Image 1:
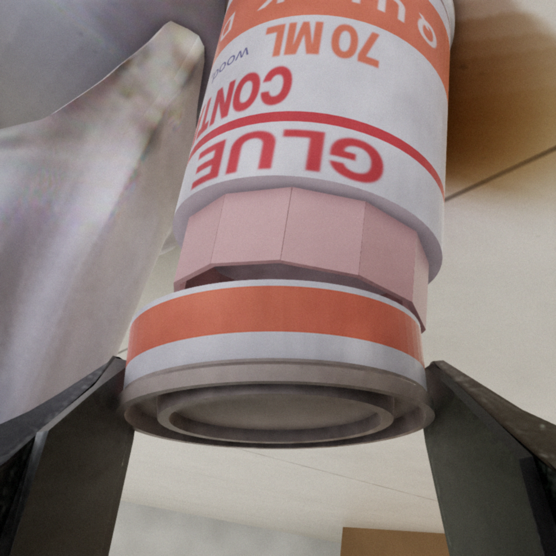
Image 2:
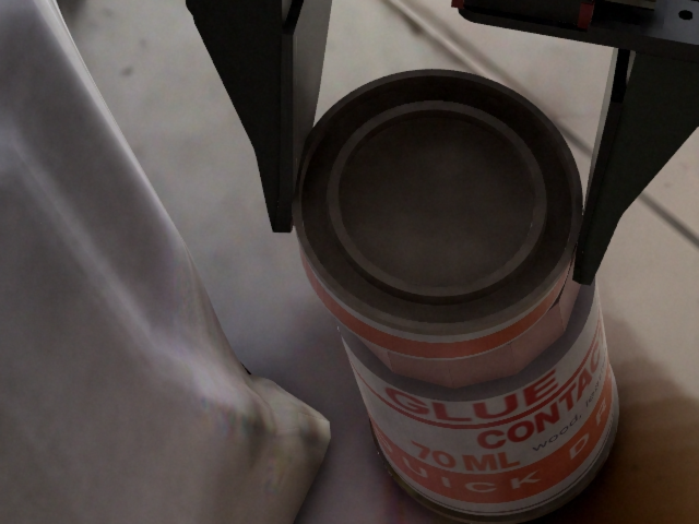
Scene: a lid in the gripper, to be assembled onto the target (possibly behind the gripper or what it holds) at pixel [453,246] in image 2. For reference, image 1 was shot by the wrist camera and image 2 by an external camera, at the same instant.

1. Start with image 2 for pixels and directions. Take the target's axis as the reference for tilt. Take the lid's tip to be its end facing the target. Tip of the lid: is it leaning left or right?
Left.

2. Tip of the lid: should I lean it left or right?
Right.

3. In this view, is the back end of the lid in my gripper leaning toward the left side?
No

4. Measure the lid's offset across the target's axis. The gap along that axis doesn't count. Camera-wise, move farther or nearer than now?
Nearer

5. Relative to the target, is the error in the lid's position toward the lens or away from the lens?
Away from the lens

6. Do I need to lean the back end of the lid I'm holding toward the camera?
No.

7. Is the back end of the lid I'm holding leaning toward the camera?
Yes.

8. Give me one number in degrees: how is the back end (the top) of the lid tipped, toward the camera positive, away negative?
+3.4°

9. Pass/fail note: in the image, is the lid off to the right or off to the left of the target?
Off to the left
